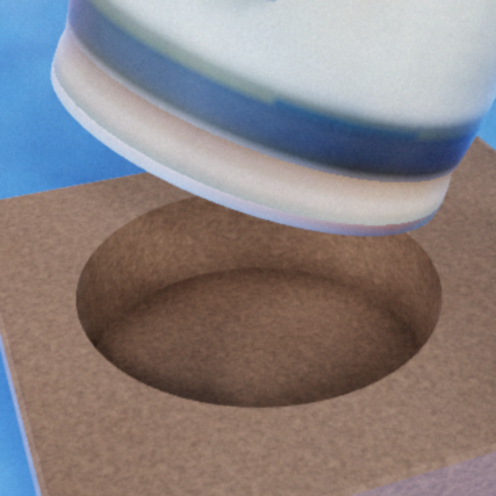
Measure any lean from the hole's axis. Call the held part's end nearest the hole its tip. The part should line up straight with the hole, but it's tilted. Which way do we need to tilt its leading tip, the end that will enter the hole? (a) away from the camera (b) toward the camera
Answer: a
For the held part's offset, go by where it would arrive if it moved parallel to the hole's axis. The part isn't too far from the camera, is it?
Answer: No, it isn't.
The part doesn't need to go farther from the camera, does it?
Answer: Yes, it does.
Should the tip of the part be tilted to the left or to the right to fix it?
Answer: The tip should be tilted to the right.
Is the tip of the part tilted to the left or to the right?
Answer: The tip is tilted to the left.
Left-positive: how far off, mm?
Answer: 1 mm
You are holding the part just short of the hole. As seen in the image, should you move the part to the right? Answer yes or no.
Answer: Yes
